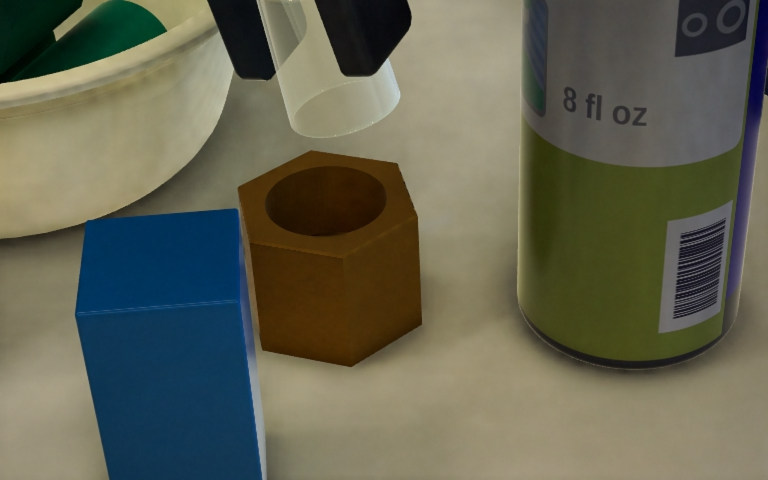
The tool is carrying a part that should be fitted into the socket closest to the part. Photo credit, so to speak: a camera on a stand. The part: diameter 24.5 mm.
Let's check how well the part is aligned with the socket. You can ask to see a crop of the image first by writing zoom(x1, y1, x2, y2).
zoom(210, 0, 590, 380)
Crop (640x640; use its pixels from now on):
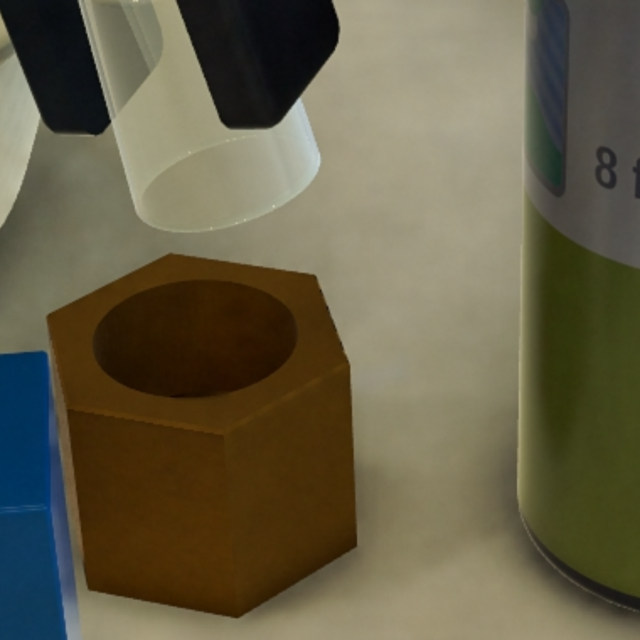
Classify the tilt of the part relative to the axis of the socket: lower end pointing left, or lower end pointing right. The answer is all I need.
Right
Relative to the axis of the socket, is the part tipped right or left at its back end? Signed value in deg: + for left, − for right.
11.7
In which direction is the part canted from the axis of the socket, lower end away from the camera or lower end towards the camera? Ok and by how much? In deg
4.9° towards
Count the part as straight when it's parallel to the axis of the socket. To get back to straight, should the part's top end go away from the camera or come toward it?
Toward
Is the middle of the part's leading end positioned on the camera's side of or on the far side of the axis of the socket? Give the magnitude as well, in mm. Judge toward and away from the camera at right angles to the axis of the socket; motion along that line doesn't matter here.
2.5 mm to the camera's side
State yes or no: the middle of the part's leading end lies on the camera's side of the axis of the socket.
Yes
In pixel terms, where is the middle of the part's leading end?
(227, 182)
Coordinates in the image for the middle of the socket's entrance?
(195, 337)
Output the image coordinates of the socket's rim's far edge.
(191, 280)
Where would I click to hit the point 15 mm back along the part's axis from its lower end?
(195, 78)
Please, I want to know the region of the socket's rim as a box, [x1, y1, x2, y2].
[92, 279, 298, 398]
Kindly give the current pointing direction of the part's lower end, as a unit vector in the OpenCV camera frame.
[0.25, 0.82, 0.51]
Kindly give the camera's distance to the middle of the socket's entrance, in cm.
34.9 cm
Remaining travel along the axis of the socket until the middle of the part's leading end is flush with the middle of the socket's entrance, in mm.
25.2 mm
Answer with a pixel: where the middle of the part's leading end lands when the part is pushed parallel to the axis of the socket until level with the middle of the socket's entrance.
(239, 344)
